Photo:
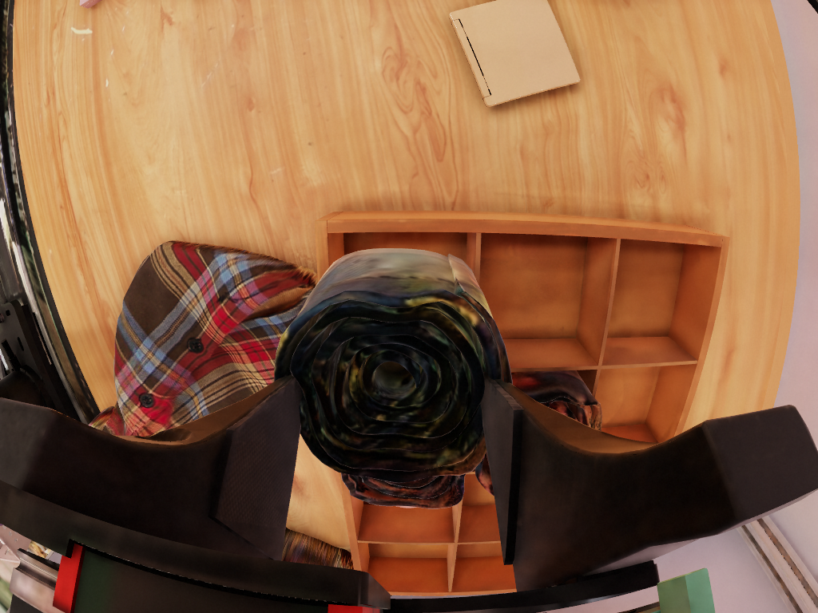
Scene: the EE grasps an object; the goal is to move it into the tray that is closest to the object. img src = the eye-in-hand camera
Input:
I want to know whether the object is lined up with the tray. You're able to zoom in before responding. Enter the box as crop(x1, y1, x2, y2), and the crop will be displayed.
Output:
crop(280, 180, 540, 440)
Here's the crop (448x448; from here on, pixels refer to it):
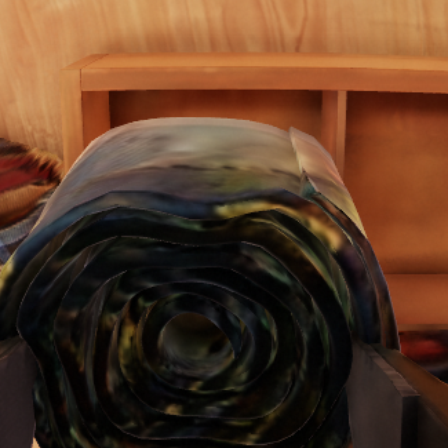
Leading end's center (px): [205, 254]
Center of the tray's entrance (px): [210, 213]
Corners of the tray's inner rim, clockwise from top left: [80, 89], [339, 89], [328, 325], [96, 323]
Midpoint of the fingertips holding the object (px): [193, 323]
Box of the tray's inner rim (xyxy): [80, 89, 339, 325]
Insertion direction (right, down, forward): [0.03, -0.32, 0.95]
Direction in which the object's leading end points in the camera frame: [0.01, -0.38, 0.93]
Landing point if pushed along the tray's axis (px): [210, 215]

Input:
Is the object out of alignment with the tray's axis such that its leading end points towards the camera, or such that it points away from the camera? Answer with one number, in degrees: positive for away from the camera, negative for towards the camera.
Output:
-3

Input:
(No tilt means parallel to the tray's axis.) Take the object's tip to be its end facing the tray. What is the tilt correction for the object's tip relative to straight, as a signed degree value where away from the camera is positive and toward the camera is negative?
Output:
+3°

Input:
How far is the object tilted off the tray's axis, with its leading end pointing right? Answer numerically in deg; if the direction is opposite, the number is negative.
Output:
-1

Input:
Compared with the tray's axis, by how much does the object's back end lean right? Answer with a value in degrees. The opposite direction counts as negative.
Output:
1
